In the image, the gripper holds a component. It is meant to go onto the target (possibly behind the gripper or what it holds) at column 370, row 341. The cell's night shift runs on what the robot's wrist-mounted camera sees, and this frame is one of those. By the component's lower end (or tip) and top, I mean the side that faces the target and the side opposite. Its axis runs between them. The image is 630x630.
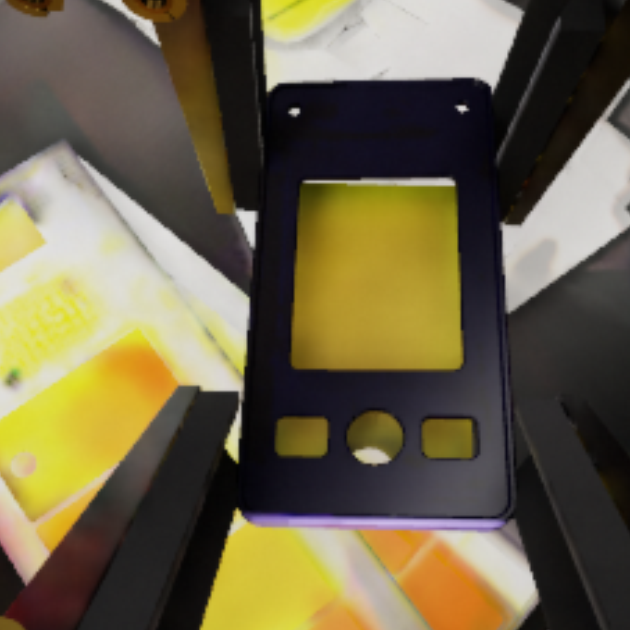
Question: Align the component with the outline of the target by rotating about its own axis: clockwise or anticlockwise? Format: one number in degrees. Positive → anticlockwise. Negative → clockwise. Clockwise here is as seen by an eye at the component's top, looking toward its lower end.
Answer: 0

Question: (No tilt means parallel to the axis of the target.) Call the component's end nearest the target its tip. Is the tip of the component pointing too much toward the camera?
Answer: Yes

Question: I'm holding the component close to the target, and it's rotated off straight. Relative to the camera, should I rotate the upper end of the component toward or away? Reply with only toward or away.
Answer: toward

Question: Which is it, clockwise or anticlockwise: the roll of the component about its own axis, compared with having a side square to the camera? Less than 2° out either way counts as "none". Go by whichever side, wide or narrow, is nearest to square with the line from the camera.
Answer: none

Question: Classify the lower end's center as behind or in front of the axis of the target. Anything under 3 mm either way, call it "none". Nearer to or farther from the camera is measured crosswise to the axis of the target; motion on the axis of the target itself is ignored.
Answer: behind

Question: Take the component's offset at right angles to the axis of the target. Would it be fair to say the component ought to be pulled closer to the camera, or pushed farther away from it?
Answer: pulled
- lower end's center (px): (376, 288)
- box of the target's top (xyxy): [261, 180, 476, 523]
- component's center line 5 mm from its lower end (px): (376, 277)
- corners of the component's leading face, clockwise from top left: (269, 98), (488, 94), (514, 534), (237, 527)
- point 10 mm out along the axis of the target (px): (374, 326)
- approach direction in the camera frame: [-0.01, 0.29, 0.96]
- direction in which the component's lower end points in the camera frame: [0.07, 0.38, 0.92]
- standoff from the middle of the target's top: 11.6 mm
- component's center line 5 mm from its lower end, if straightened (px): (378, 279)
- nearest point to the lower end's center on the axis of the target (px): (375, 323)
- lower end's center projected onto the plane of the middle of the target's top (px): (371, 307)
